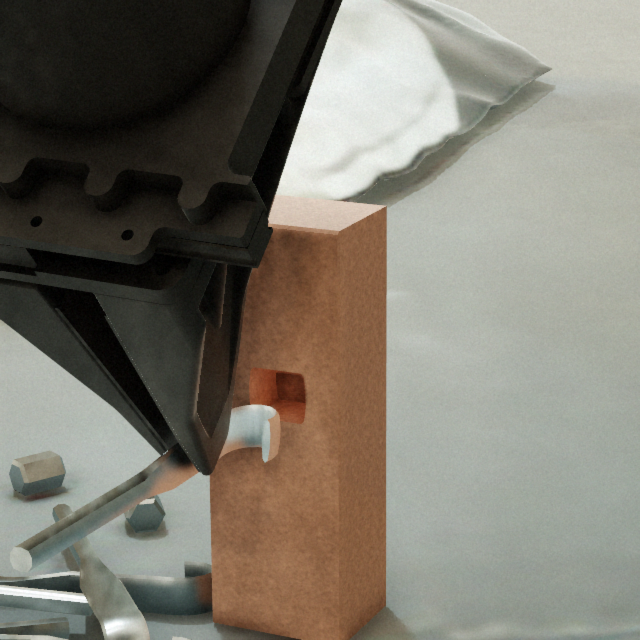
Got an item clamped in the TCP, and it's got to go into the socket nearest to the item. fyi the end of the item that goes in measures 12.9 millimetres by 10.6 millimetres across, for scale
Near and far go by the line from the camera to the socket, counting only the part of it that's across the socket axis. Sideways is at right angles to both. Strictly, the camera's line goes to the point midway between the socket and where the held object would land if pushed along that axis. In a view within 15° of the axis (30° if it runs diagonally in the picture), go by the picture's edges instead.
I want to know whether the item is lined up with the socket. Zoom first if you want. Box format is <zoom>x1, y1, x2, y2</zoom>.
<zoom>140, 350, 350, 560</zoom>
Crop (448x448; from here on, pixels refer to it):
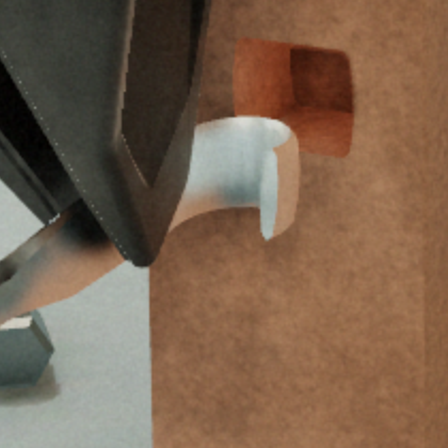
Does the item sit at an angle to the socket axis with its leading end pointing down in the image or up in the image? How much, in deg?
down, 1°
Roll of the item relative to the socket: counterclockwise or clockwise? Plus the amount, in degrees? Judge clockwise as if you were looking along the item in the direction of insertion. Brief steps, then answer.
Across its leading end, its midline runs from (268, 206) to (273, 116)
Matched to the socket, that would run from (270, 207) to (270, 116)
So it's rolled about 3° clockwise
So: clockwise, 3°
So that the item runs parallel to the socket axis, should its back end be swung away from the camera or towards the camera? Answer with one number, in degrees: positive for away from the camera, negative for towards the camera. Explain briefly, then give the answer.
If it were straight, the item would be seen about 33° from end-on
It's seen about 32° from end-on
Its back end leans 33 - 32 = 1° towards the camera, so its leading end points away from the camera
So: 1
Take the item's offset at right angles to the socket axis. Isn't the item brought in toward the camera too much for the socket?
No
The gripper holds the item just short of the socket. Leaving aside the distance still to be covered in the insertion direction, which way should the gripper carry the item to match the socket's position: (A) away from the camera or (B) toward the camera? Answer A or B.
B
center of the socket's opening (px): (292, 97)
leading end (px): (270, 161)
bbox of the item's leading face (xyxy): [240, 114, 300, 208]
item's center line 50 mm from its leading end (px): (49, 298)
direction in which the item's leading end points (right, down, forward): [0.43, -0.23, 0.87]
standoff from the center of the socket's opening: 2.1 mm
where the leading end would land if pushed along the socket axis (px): (279, 155)
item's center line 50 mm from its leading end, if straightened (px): (49, 311)
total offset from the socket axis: 7.4 mm
